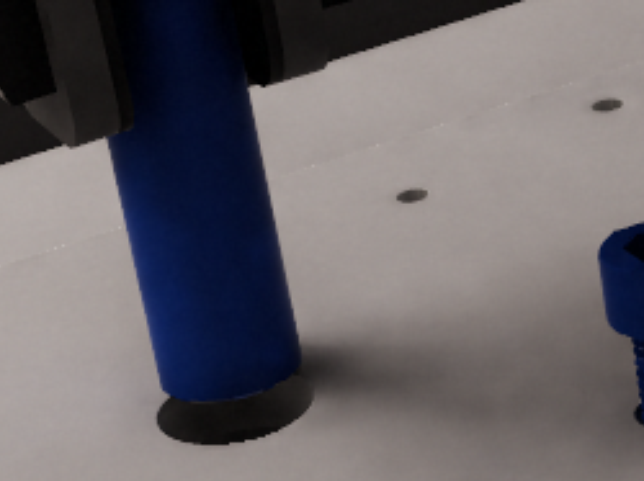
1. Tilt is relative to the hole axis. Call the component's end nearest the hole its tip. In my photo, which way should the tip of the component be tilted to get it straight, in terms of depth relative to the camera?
Away from the camera

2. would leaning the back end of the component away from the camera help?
no

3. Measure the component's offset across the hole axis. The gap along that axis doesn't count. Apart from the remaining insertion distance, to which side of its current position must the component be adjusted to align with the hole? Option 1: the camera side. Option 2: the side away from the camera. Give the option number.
1

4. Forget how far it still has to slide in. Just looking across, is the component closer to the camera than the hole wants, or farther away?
farther away
